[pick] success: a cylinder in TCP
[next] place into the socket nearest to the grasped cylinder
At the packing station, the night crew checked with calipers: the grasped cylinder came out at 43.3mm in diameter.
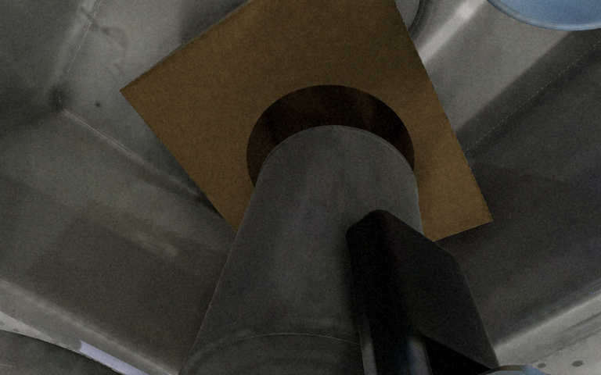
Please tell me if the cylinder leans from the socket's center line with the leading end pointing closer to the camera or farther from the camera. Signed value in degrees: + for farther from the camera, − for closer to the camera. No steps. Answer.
0

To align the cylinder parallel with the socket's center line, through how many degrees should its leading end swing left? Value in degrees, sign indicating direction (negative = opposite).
1

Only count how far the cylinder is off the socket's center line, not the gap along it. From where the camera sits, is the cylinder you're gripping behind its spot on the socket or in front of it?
Behind

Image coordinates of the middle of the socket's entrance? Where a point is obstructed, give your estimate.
(328, 165)

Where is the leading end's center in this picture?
(335, 198)

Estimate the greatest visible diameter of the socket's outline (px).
168

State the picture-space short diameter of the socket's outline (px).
145

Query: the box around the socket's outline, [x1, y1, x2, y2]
[247, 84, 414, 231]

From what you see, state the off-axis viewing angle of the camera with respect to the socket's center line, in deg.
30

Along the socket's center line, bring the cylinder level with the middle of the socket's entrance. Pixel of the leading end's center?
(336, 186)

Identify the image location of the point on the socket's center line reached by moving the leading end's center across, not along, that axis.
(327, 176)
